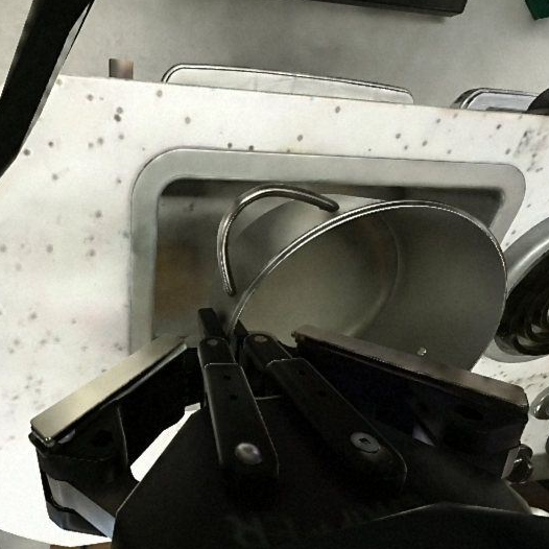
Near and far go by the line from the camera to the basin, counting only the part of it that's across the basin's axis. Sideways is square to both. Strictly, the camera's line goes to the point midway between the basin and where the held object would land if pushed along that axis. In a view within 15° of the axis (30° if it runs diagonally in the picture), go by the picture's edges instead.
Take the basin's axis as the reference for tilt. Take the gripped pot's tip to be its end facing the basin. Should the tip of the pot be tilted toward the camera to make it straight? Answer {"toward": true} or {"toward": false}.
{"toward": true}
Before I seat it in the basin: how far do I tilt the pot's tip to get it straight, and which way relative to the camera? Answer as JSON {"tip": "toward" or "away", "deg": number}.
{"tip": "toward", "deg": 3.1}
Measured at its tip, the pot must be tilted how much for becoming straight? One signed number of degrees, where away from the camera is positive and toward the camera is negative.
-3.1°
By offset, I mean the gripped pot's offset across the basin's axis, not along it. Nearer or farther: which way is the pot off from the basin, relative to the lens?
Nearer
